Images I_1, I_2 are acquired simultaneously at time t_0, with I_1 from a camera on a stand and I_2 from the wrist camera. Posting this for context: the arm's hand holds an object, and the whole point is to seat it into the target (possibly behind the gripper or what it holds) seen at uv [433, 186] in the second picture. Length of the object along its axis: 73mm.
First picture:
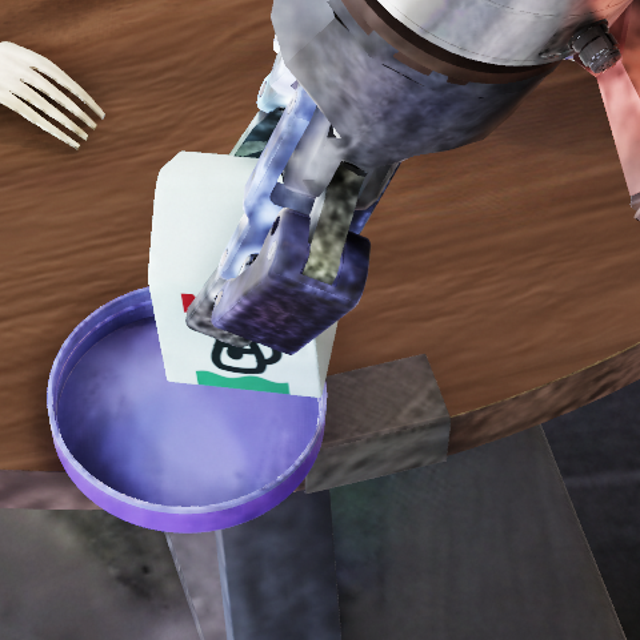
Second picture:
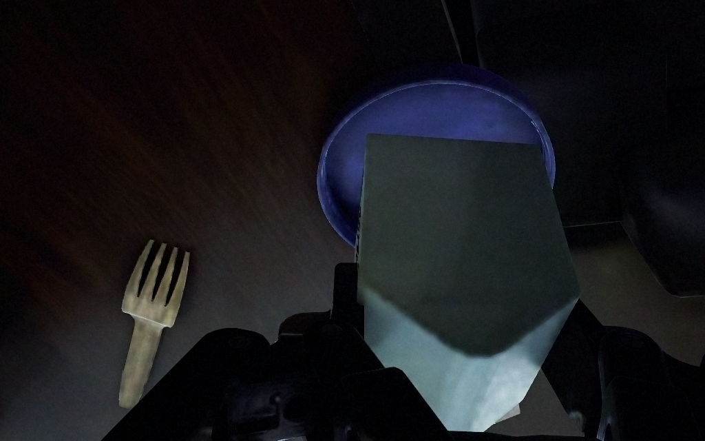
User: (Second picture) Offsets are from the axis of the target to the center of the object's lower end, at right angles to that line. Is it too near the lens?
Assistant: Yes

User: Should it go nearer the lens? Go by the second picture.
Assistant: No

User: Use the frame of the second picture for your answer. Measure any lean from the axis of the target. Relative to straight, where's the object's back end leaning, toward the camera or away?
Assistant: It's leaning away from the camera.

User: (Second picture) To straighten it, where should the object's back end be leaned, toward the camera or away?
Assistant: It should be leaned toward the camera.
